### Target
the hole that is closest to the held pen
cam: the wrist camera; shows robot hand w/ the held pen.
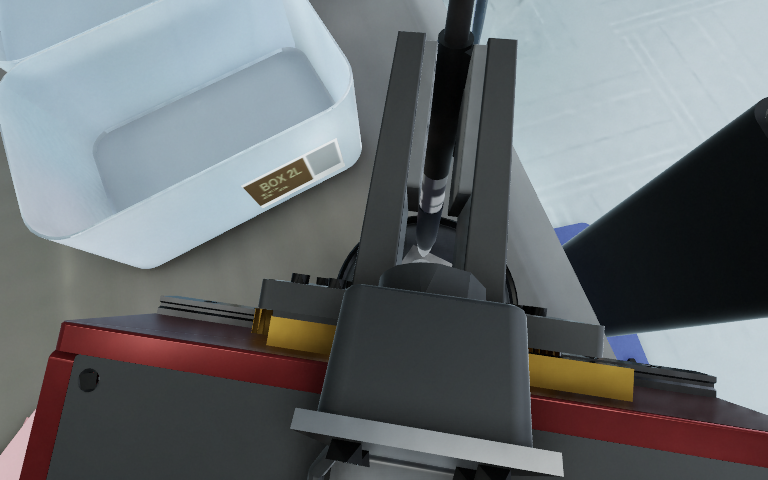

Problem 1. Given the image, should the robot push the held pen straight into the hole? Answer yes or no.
No. Tilt the held pen's rear end 7.4° to the far side, pivoting on its leading end. Shift the held pen 6.0 mm to the near side. Then push it straight in.
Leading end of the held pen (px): [423, 254]
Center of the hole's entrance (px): [421, 271]
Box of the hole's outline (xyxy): [407, 259, 435, 283]
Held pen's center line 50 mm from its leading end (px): [430, 206]
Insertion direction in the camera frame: [0.01, 0.57, 0.82]
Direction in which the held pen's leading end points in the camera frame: [0.03, 0.46, 0.89]
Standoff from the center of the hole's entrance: 7.7 mm
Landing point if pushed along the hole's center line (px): [422, 262]
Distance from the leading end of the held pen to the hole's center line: 6.0 mm
